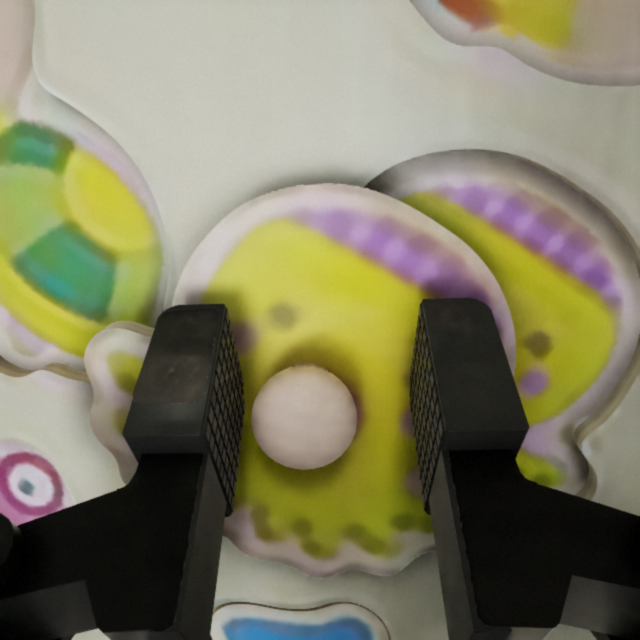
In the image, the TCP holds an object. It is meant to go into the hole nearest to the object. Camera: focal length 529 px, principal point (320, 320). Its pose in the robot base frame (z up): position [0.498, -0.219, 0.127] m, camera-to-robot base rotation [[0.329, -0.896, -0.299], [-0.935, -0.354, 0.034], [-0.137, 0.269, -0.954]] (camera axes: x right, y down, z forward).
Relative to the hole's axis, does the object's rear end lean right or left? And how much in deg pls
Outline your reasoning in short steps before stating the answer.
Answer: Leading end at (306, 401)
10 mm back along its center line: (304, 434)
If it were straight, that would be at (294, 433)
The difference has a component of 9.8 px right
At about 7.87 px/mm, that's 9.8 / 7.87 = 1.2 mm
Its rear end leans asin(1.2 / 10) = 7° that way, so its leading end points left
Answer: 7° right
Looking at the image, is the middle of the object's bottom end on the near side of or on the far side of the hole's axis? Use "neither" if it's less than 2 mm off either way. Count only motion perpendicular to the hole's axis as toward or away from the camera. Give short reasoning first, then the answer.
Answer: Leading end at (306, 401), hole at (436, 370)
Gap along the axis ≈ 5.2 mm
Pushed straight in, it lands at (312, 387)
Its miss has a component of 31.6 px to the far side
Scale that way ≈ 6.2 px/mm
Offset = 31.6 / 6.2 = 5.1 mm
Answer: far side
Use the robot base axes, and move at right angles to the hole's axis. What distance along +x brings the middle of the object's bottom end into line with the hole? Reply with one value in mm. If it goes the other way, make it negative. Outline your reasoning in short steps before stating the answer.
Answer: Move right ≈ 18.2 mm, along [0.26, -0.97, 0.00]
Move to the far side ≈ -5.1 mm, along [-0.97, -0.26, 0.00]
x: 18.2 × 0.26 + -5.1 × -0.97 = 9.7 mm
Answer: 9.7
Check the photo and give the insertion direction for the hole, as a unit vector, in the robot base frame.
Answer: [0.00, 0.00, -1.00]
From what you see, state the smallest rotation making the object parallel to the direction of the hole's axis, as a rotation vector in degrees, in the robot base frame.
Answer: [-7, -2, 0]
